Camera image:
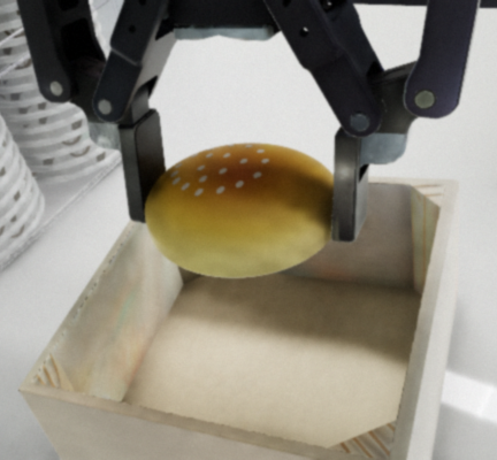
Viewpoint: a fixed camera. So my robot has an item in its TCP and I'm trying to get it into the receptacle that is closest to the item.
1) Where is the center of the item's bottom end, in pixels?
(243, 216)
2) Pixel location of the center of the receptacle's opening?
(248, 279)
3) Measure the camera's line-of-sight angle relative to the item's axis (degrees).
54
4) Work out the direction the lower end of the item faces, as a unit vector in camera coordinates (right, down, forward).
[0.15, 0.79, 0.60]
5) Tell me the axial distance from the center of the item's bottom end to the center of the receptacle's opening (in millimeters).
25.8
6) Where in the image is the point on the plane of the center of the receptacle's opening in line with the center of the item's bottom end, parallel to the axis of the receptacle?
(255, 268)
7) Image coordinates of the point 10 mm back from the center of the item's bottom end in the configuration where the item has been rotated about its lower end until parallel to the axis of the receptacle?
(237, 194)
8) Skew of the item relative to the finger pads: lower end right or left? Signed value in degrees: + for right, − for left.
0
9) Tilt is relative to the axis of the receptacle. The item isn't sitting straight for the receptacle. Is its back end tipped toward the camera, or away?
Away
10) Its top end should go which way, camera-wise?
Toward the camera.
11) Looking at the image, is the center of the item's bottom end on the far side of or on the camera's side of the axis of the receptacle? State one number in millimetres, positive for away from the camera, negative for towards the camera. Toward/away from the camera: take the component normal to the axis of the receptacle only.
5.1
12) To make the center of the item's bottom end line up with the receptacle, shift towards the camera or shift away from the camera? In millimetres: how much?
5.1 mm towards
